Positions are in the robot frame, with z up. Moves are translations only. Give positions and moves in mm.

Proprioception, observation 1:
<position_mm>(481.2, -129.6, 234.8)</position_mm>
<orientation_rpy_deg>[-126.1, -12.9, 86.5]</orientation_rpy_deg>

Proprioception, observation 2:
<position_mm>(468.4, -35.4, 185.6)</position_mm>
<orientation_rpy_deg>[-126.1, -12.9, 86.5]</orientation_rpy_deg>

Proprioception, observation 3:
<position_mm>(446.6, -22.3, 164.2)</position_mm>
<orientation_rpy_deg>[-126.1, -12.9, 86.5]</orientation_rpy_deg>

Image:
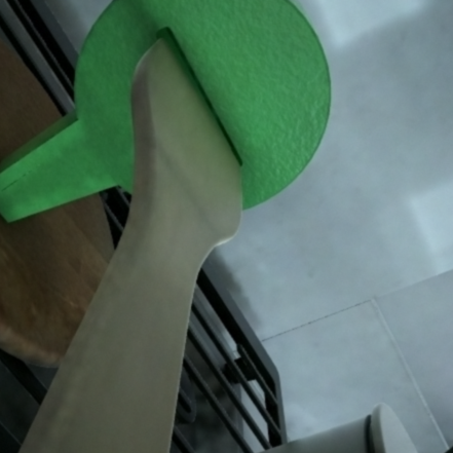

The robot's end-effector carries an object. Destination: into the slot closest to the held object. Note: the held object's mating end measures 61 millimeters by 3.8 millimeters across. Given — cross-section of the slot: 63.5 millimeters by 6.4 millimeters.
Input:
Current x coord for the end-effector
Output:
446.6 mm
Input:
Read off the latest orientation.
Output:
[-126.1, -12.9, 86.5]
